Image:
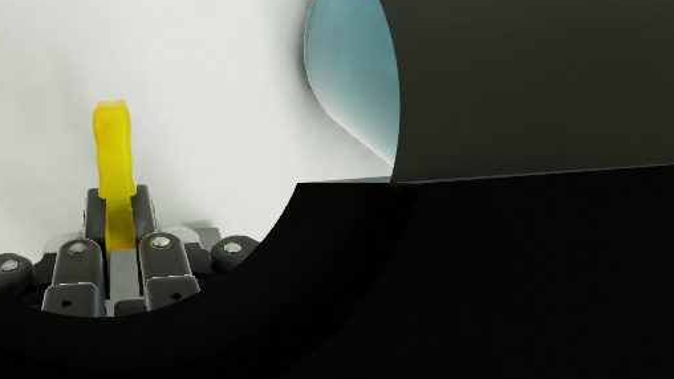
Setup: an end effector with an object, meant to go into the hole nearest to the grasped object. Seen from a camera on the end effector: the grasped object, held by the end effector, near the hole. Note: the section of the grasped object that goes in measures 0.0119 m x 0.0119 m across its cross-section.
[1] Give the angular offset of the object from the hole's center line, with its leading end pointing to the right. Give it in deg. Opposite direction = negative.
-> 0
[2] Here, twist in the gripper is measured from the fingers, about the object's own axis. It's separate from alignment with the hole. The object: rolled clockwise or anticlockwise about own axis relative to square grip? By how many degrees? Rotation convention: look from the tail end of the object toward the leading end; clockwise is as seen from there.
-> 3° clockwise
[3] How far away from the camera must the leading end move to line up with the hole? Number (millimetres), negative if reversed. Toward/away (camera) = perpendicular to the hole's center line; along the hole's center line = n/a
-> 3.5
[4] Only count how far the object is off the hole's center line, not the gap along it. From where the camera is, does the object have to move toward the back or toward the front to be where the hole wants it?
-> back
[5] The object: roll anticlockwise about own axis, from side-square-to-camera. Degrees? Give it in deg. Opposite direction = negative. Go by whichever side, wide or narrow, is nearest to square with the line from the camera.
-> -4
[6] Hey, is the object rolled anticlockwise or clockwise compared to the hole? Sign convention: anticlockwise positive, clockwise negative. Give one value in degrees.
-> -1
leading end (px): (121, 244)
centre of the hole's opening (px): (134, 312)
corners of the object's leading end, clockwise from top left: (107, 236), (136, 235), (137, 252), (106, 253)
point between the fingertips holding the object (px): (118, 212)
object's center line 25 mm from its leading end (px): (117, 182)
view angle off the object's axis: 57°
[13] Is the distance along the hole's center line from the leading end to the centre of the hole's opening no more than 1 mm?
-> no
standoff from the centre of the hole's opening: 34.5 mm
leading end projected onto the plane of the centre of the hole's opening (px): (128, 319)
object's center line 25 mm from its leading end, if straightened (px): (116, 182)
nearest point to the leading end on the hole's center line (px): (128, 238)
